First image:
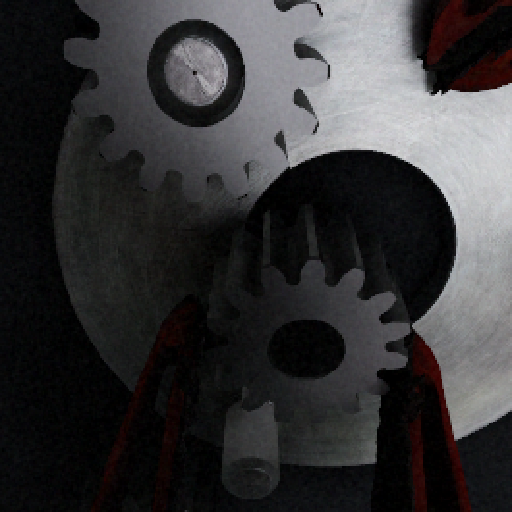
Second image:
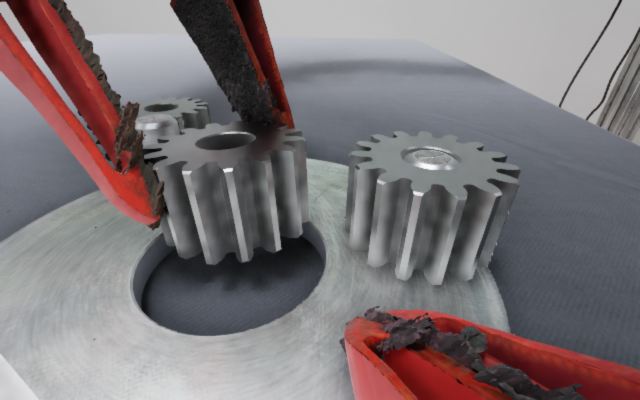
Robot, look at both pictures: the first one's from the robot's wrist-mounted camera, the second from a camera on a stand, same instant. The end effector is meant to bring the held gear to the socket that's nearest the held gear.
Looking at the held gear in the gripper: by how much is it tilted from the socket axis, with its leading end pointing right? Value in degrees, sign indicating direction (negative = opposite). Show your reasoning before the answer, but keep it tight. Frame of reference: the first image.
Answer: Leading end at (301, 286)
20 mm back along its center line: (304, 335)
If it were straight, that would be at (307, 330)
The difference has a component of 3.6 px left
At about 4.8 px/mm, that's 3.6 / 4.8 = 0.8 mm
Its back end leans asin(0.8 / 20) = 2° that way, so its leading end points right
=> +2
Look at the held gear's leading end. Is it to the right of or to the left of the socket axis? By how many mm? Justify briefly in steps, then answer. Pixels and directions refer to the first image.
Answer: Leading end at (301, 286), socket at (346, 259)
Gap along the axis ≈ 2.8 mm
Pushed straight in, it lands at (300, 281)
Its miss has a component of 49.4 px left
Scale that way ≈ 4.2 px/mm
Offset = 49.4 / 4.2 = 11.8 mm
=> Left, 11.8 mm
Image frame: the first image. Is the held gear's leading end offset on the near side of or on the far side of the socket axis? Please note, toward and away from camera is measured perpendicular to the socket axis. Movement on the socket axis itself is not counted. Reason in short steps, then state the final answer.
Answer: The first image: leading end at (301, 286), socket at (346, 259)
The second image: leading end at (240, 220), socket at (235, 253)
Let g be the gap along the axis, d the offset away from the first image's camera, and s the offset to the right in the first image
s ≈ -11.8 mm
In the first image it looks 2.7 mm out along the axis: 0.44 g + 0.89 d + 0.09 s = 2.7
In the second image it looks 9.6 mm out along the axis: 0.77 g + 0.31 d - 0.55 s = 9.6
Solving: g = 2.9 mm, d = 2.8 mm
=> Far side
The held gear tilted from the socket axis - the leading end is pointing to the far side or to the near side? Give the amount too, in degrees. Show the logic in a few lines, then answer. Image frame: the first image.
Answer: If it were straight, the held gear would be seen about 28° from end-on
It's seen about 31° from end-on
Its back end leans 31 - 28 = 3° to the far side, so its leading end points to the near side
=> Near side, 3°
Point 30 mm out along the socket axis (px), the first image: (367, 325)
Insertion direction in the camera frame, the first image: [0.01, -0.53, 0.85]
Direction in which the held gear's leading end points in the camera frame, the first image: [0.03, -0.58, 0.81]
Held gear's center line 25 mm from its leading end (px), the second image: (226, 141)
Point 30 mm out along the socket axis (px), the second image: (218, 152)
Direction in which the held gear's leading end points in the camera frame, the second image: [0.04, 0.88, 0.48]
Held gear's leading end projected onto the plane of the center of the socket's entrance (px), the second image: (241, 227)
